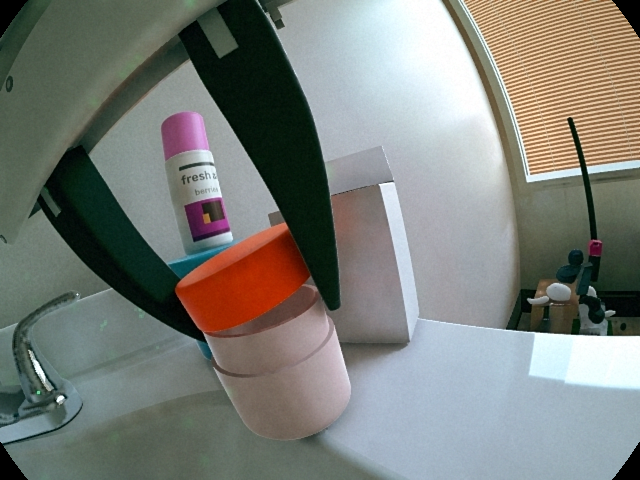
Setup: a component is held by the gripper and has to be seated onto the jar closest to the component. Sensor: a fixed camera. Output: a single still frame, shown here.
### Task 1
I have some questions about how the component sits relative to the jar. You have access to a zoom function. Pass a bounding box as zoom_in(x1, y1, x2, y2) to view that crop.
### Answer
zoom_in(130, 180, 340, 390)
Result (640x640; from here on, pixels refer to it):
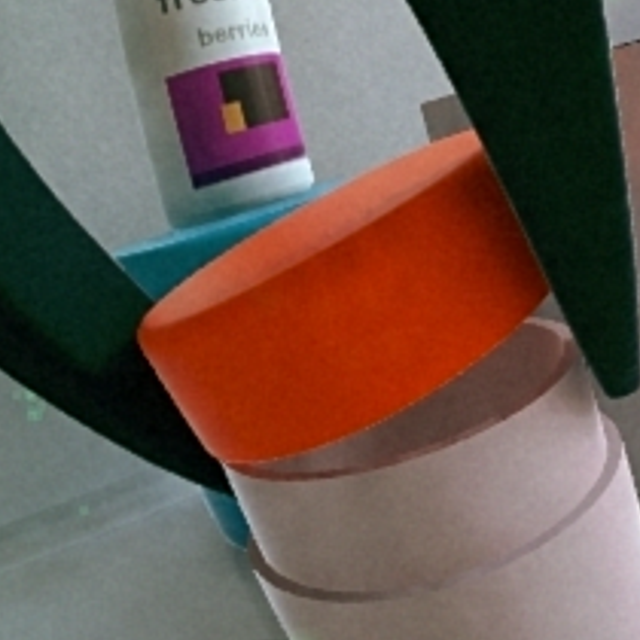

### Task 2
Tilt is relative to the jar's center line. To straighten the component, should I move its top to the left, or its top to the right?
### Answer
Top to the right

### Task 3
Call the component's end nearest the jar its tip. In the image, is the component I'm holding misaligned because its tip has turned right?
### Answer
Yes

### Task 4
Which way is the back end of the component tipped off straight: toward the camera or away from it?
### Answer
The back end is tipped toward the camera.

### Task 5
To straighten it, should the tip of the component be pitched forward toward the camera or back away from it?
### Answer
The tip should be pitched forward toward the camera.
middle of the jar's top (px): x=395, y=386
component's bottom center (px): x=381, y=336
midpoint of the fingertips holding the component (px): x=429, y=404
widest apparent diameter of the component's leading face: 414 px
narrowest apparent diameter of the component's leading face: 121 px
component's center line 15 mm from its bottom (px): x=325, y=237
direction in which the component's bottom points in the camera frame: [0.42, 0.88, 0.22]
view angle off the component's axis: 74°
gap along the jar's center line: 0.7 cm
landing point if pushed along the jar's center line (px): x=397, y=383
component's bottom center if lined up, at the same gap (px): x=378, y=338
